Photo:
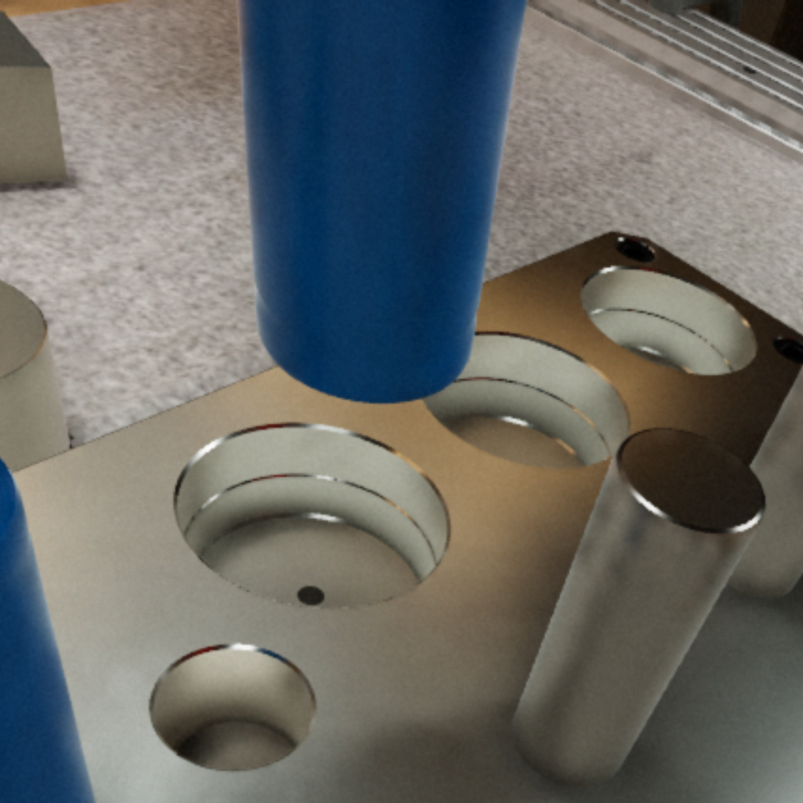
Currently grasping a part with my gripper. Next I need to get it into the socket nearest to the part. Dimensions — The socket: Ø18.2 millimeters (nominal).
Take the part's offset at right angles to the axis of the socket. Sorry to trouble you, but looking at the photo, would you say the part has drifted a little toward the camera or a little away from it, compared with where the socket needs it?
away
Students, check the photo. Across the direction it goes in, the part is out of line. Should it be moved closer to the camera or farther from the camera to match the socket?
Closer
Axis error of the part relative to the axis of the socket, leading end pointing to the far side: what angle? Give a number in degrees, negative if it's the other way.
3
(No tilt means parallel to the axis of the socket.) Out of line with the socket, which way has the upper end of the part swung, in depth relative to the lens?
Toward the lens
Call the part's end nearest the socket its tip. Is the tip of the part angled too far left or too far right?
Too far right
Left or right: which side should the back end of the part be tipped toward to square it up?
Right
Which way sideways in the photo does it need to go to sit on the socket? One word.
left
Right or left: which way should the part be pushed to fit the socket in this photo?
It should be pushed to the left.
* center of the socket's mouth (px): (234, 704)
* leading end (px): (366, 338)
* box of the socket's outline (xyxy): [152, 647, 312, 767]
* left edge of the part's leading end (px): (256, 327)
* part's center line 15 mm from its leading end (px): (375, 157)
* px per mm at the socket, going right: 8.6
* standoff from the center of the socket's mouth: 49.1 mm
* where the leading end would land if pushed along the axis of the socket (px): (329, 689)
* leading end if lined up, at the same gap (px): (226, 339)
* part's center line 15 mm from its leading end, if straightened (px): (386, 153)
